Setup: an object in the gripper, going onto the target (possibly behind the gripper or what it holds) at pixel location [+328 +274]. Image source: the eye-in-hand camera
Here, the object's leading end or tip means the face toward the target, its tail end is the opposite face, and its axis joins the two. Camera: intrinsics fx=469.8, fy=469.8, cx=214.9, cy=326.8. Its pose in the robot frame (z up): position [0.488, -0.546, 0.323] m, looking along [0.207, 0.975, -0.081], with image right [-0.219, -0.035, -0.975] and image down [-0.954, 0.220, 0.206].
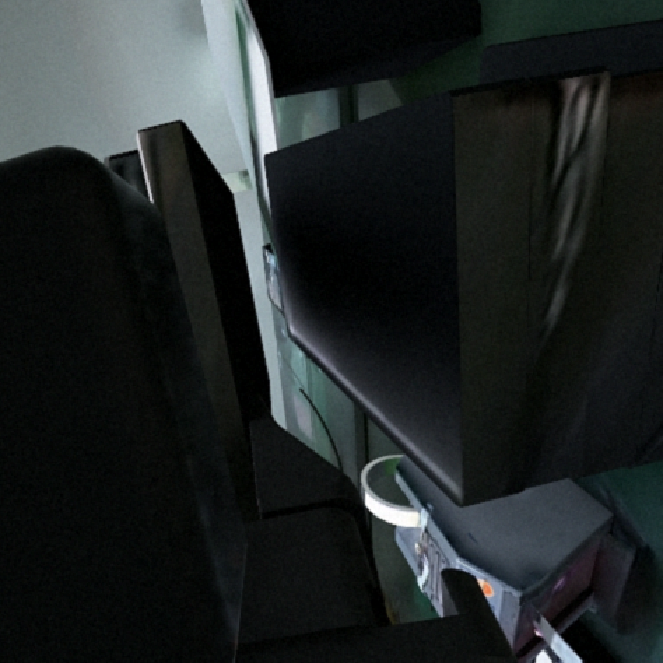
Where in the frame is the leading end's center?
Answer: (248, 316)
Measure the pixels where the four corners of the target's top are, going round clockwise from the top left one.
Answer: (262, 154), (452, 86), (463, 516), (287, 337)
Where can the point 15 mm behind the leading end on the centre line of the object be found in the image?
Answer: (222, 321)
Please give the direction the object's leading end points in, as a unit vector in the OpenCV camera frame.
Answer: [0.97, -0.18, -0.13]
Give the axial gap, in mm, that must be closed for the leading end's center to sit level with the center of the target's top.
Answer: 55.9 mm
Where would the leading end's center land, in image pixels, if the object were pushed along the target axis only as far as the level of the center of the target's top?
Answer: (344, 295)
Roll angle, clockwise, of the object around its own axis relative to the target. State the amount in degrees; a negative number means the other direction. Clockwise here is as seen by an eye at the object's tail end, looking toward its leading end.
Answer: -7
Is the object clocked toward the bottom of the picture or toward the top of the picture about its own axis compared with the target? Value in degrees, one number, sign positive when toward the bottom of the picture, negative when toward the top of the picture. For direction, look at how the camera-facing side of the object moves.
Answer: -7
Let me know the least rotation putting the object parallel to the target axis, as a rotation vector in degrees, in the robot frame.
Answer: [12, -4, 0]
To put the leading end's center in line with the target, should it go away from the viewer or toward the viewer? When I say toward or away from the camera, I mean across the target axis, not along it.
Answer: Away
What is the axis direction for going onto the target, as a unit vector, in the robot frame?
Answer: [0.00, 0.00, -1.00]
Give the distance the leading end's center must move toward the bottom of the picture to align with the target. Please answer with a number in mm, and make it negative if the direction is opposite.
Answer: -14.0
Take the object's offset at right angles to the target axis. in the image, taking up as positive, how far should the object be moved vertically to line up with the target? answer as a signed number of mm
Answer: +14.0 mm
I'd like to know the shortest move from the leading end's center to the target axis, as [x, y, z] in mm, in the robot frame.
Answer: [18.0, 14.1, 0.0]
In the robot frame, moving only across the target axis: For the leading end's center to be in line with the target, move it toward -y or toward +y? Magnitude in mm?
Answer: 14.1 mm +y
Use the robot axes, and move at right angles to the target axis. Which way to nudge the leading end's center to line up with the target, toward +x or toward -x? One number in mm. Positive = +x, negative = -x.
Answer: 18.0
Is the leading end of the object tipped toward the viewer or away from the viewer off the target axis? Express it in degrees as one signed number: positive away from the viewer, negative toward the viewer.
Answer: -12
